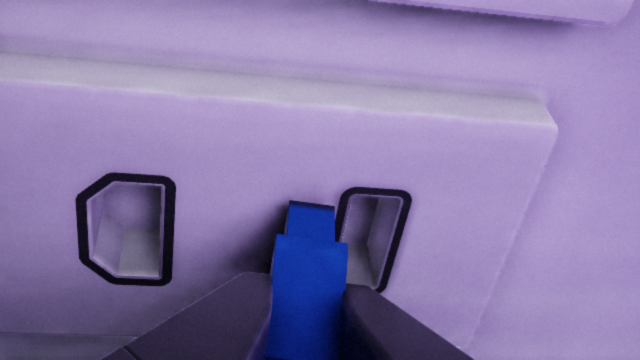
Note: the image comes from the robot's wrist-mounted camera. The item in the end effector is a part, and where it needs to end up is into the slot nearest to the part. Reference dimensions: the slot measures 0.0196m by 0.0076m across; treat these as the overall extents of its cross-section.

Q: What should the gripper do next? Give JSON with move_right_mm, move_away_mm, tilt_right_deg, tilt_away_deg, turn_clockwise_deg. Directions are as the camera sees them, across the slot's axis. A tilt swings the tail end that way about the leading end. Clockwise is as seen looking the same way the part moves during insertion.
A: {"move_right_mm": 9.6, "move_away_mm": 3.9, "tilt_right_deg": 6, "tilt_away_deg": 3, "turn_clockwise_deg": 0}

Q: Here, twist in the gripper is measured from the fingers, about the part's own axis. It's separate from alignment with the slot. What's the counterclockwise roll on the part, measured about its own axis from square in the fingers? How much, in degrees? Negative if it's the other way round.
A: -1

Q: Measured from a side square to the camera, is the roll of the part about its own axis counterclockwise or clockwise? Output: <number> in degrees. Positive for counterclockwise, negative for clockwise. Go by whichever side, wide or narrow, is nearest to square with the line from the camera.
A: -6

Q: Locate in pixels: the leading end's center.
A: (303, 249)

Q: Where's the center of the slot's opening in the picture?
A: (364, 244)

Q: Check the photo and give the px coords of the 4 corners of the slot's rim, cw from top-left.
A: (352, 196), (401, 199), (375, 288), (331, 286)

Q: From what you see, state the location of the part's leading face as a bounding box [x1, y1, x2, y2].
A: [274, 199, 334, 293]

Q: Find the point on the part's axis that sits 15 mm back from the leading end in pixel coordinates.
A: (299, 322)

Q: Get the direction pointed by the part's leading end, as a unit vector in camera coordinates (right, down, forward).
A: [0.01, -0.59, 0.81]

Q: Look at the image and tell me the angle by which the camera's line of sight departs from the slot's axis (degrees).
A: 44

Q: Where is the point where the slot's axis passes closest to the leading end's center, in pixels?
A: (367, 257)

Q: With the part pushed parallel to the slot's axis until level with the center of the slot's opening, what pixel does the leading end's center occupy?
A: (301, 236)
